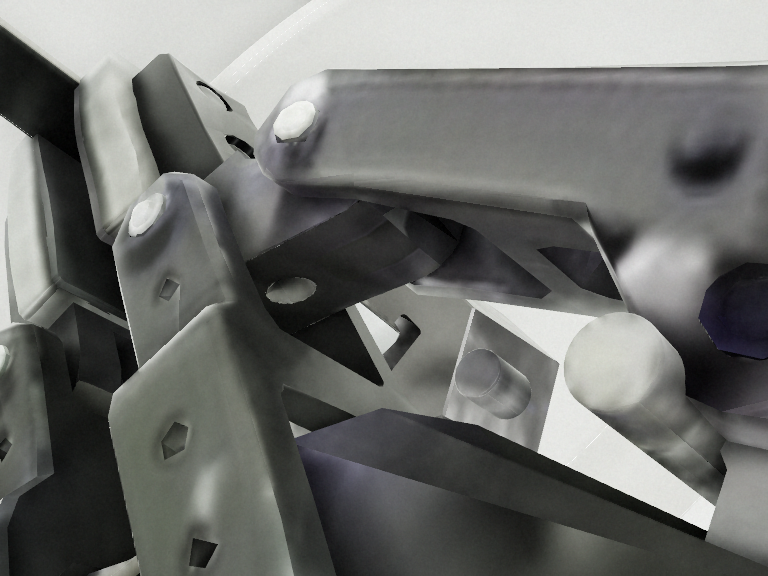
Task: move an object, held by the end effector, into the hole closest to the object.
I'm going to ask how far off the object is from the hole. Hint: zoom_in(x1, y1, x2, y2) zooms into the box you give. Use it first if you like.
zoom_in(290, 250, 480, 440)
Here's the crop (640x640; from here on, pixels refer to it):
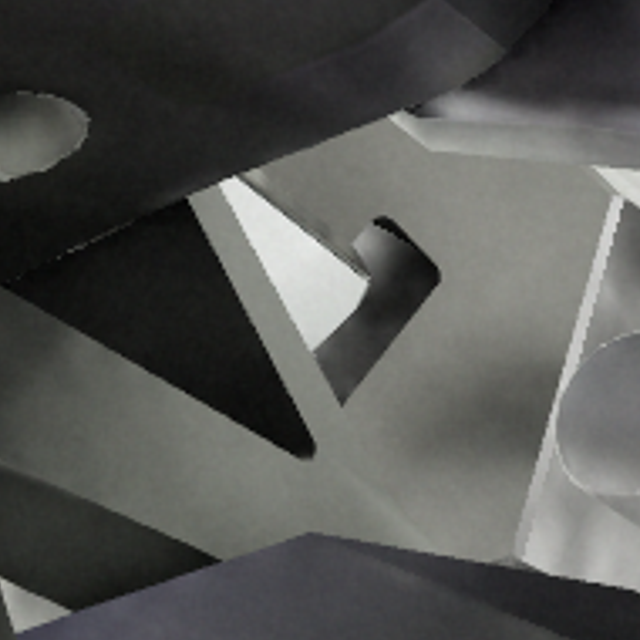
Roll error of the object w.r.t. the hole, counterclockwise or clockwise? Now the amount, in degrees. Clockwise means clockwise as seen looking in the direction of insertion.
Clockwise, 9°
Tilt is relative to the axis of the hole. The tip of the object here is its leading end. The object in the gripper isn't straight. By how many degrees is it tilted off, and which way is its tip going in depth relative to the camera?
3°, tip toward the camera
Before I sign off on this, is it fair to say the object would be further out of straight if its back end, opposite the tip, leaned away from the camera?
Yes
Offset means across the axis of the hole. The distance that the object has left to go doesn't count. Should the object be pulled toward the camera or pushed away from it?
pushed
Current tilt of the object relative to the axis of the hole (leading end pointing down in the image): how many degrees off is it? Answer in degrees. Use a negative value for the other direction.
+7
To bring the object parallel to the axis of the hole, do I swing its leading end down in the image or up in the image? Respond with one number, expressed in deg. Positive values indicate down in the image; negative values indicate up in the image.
-7
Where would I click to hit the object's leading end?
(304, 333)
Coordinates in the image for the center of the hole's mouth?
(330, 345)
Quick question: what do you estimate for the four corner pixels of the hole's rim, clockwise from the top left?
(381, 207), (445, 274), (278, 487), (220, 413)
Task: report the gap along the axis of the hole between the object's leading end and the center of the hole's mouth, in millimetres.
6.6 mm
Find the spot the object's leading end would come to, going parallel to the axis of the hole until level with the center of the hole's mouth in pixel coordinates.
(376, 371)
